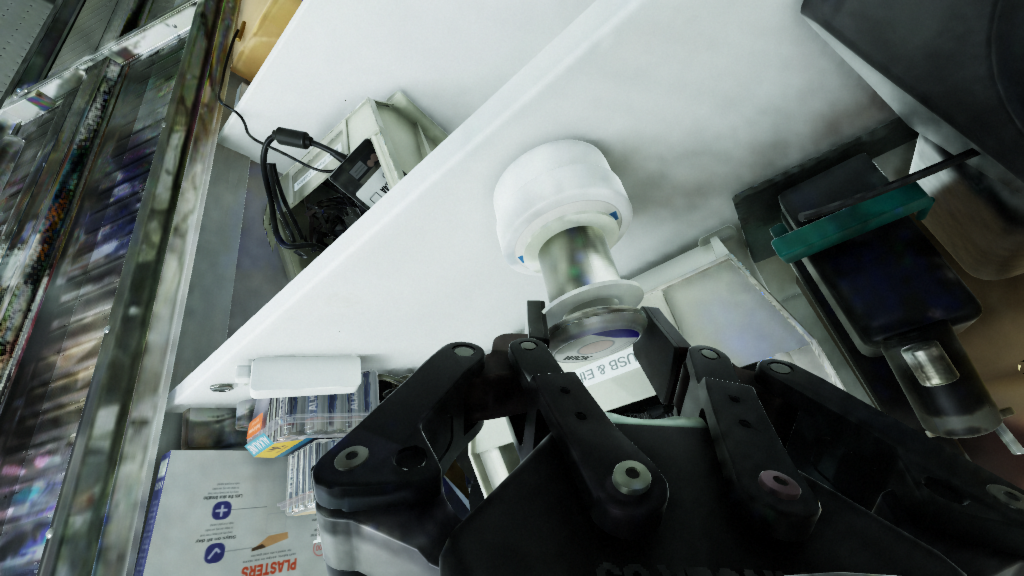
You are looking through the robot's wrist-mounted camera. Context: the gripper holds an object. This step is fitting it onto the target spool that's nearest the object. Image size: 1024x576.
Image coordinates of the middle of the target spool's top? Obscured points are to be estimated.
(591, 312)
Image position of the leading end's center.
(587, 321)
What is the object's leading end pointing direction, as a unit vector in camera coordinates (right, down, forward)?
[-0.20, -0.87, 0.46]
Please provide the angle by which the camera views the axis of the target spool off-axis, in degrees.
69.1°
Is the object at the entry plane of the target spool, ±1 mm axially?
Yes
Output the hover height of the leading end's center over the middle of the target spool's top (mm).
0.8 mm
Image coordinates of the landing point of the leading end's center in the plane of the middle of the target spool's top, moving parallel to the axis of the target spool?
(587, 319)
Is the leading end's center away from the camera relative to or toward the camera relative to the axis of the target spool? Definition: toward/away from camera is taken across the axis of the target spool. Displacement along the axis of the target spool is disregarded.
Away
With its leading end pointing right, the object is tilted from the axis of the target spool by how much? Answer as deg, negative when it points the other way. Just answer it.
0.4
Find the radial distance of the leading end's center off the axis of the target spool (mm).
6.4 mm
